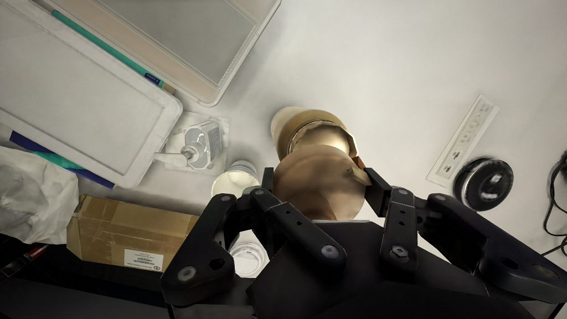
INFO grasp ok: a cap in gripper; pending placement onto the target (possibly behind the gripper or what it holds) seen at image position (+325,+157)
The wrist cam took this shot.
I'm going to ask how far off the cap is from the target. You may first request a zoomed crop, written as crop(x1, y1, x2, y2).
crop(190, 100, 370, 280)
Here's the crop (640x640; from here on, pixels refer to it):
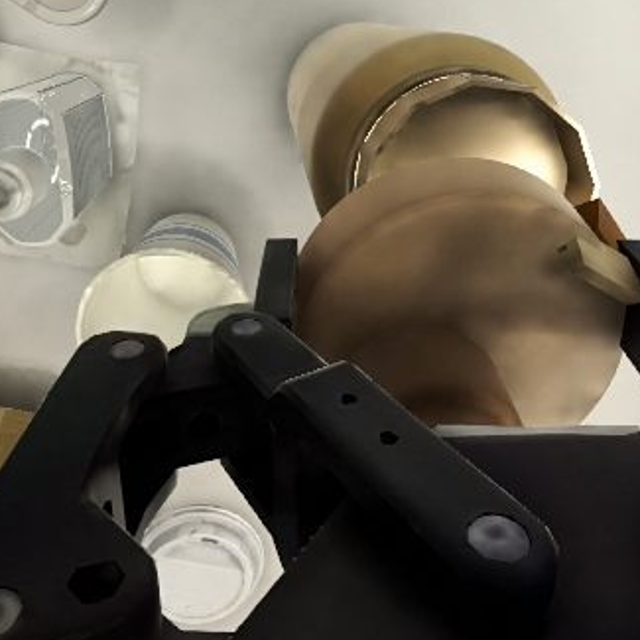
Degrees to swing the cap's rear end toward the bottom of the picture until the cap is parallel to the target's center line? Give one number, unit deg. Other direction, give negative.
-7
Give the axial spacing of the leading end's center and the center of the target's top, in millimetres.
27 mm
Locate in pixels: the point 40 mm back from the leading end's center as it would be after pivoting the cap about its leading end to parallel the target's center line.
(494, 384)
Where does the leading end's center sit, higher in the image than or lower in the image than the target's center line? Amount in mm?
Lower, 18 mm
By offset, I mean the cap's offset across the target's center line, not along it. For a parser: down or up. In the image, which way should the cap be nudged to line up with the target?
up
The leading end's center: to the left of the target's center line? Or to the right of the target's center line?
Left
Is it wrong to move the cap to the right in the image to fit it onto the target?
No
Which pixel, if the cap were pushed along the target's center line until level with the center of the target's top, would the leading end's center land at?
(418, 265)
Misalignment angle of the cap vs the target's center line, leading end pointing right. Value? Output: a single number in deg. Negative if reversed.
1
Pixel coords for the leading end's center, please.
(442, 302)
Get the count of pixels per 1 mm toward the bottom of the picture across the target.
3.5
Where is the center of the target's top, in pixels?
(481, 202)
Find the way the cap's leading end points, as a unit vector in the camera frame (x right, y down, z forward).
[-0.09, -0.39, 0.92]
